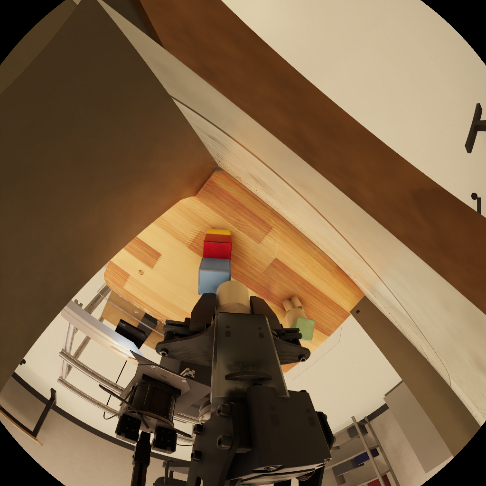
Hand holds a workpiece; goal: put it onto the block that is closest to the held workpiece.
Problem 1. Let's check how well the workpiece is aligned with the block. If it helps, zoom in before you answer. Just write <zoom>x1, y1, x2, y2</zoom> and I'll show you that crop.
<zoom>180, 230, 290, 340</zoom>
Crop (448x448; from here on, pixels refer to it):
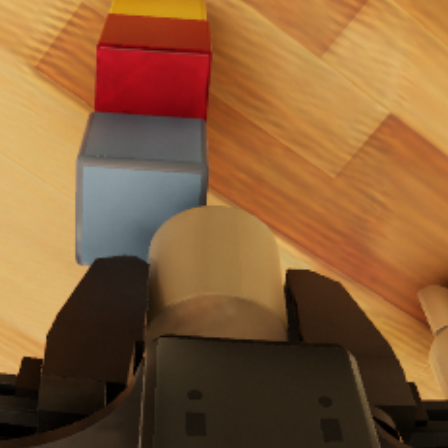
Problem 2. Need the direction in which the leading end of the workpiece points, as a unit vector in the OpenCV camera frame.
[-0.06, -0.44, 0.90]
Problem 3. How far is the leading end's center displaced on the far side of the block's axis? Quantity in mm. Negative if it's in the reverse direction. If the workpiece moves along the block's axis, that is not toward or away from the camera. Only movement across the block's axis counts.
+4.4
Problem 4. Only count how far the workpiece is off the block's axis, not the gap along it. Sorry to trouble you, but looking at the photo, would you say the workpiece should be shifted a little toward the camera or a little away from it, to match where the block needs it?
toward
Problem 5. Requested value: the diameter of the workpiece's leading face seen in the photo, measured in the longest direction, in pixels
130
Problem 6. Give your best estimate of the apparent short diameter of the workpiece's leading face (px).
100
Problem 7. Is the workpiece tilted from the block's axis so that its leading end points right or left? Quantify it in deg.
1° right
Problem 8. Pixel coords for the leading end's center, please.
x=213, y=256
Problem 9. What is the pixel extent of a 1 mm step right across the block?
4.3
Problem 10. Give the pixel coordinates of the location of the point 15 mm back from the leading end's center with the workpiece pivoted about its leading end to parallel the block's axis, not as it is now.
x=216, y=293
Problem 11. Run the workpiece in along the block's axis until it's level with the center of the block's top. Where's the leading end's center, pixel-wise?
x=212, y=237
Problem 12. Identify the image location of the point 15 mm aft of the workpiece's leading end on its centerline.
x=214, y=301
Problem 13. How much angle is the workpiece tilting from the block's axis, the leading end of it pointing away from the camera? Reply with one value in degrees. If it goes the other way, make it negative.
-8
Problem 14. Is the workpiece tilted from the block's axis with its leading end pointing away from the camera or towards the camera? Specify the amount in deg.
8° towards
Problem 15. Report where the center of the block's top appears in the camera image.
x=139, y=219
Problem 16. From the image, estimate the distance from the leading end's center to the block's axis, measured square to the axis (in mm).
17.5
